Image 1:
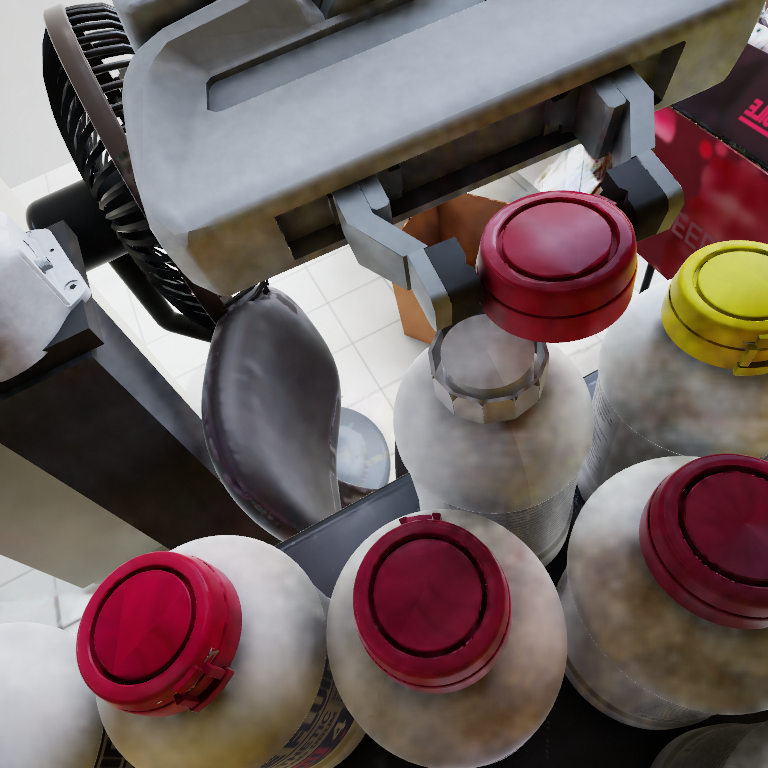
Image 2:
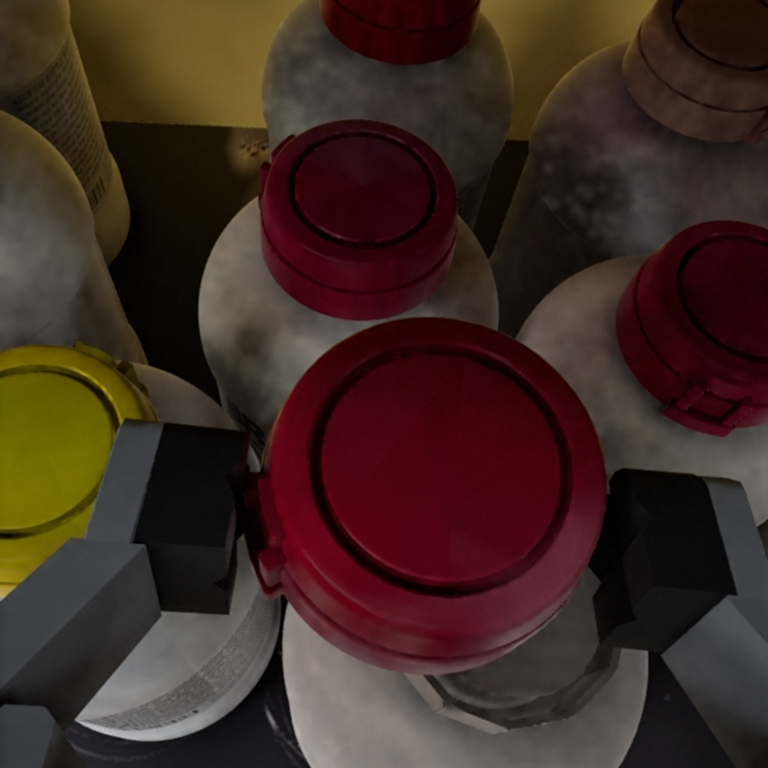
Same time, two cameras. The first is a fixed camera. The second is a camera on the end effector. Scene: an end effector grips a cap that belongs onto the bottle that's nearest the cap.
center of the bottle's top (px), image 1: (486, 349)
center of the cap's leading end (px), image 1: (554, 281)
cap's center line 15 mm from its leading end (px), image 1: (558, 243)
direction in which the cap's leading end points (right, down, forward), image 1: [0.19, 0.54, 0.82]
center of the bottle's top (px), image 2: (513, 596)
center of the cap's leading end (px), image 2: (413, 508)
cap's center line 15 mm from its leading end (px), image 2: (430, 470)
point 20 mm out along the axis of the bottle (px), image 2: (547, 567)
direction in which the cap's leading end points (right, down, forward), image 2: [-0.10, 0.44, 0.89]
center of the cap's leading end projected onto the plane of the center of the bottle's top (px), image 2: (393, 556)
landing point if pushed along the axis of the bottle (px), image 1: (549, 336)

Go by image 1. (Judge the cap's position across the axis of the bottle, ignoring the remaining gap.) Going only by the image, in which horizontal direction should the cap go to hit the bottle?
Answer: Leftward

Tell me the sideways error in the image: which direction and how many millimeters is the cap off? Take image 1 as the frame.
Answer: Right, 20 mm

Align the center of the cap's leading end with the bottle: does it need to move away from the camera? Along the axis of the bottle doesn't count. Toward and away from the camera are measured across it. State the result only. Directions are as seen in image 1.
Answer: no

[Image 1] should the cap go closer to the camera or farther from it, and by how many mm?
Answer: closer to the camera, 6 mm

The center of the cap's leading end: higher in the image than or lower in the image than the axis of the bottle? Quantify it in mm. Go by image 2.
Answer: higher, 6 mm
